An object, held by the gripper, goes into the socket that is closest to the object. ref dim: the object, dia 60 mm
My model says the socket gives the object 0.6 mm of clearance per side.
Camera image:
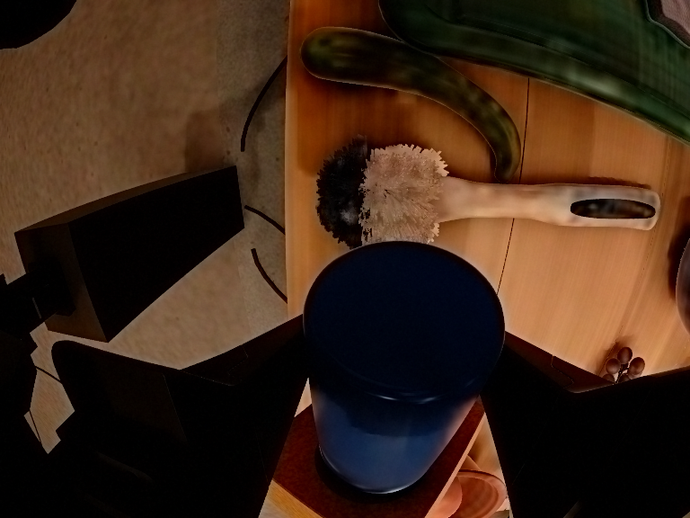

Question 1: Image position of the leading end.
[379, 436]
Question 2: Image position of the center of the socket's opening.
[372, 454]
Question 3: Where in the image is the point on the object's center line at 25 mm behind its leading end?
[383, 420]
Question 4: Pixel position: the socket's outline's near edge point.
[366, 503]
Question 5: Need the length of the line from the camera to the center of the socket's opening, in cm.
18.4 cm
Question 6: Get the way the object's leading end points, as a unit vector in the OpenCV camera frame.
[0.02, 0.74, 0.67]
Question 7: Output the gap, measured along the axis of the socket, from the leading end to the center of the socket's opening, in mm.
16.8
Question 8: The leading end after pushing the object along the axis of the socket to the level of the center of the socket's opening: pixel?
[377, 454]
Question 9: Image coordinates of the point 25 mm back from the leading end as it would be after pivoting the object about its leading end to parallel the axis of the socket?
[382, 404]
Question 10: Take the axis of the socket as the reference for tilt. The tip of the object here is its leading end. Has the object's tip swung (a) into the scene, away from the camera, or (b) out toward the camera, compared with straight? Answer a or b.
a
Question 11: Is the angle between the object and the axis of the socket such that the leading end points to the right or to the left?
left
